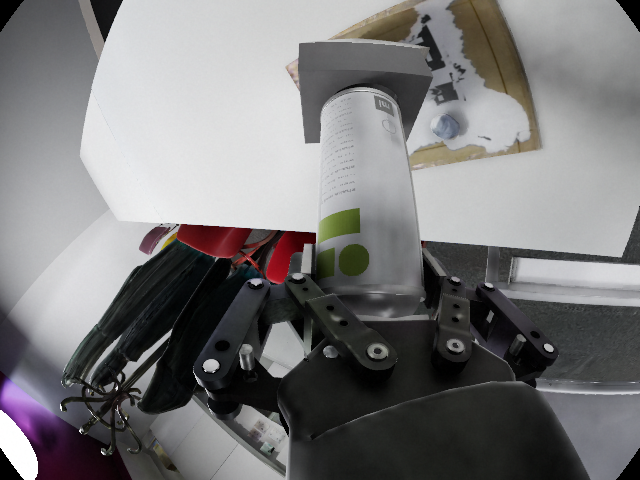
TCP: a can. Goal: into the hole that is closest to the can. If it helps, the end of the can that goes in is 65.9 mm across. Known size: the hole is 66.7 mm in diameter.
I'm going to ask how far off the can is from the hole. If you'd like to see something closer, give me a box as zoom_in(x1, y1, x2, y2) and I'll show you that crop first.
zoom_in(170, 10, 520, 360)
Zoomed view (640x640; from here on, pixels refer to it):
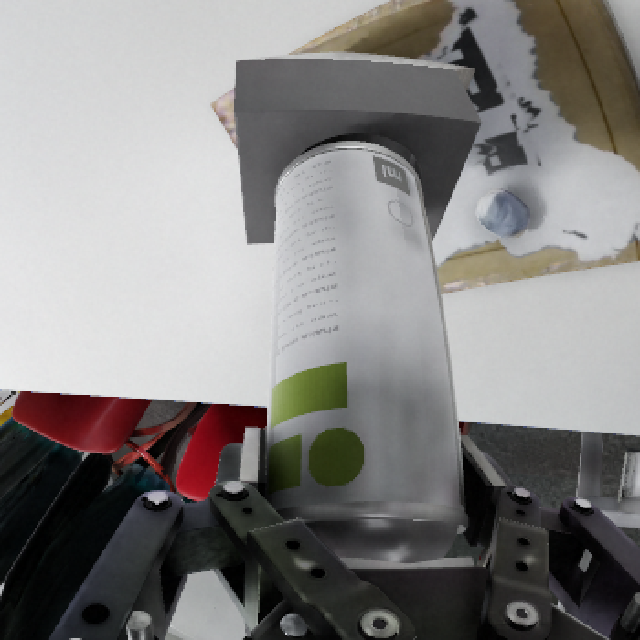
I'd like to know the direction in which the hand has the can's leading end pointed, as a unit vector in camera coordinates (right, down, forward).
[0.04, -0.94, 0.35]
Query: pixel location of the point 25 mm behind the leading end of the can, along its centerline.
(352, 238)
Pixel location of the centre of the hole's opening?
(353, 185)
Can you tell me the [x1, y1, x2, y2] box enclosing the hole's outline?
[284, 133, 422, 228]
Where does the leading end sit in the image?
(349, 198)
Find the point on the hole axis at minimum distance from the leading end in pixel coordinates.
(358, 209)
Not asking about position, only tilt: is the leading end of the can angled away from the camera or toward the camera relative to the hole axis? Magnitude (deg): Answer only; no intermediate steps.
away, 4.1 degrees
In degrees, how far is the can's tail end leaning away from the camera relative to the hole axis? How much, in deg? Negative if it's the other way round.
-4.1
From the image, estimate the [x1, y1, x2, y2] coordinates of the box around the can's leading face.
[275, 141, 422, 245]
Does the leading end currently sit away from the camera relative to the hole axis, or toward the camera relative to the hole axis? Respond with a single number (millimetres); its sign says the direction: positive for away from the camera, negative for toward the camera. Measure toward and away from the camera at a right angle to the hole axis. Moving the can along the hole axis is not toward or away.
-8.1
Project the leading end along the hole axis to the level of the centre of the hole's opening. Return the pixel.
(345, 175)
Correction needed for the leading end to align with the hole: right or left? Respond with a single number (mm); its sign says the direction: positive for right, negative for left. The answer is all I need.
3.3
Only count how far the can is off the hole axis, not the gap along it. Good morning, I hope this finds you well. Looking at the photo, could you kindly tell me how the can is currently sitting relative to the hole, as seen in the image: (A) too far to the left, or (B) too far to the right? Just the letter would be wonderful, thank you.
A
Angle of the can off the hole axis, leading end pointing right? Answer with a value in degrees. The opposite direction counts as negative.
2.9
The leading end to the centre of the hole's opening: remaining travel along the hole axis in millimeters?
15.7 mm
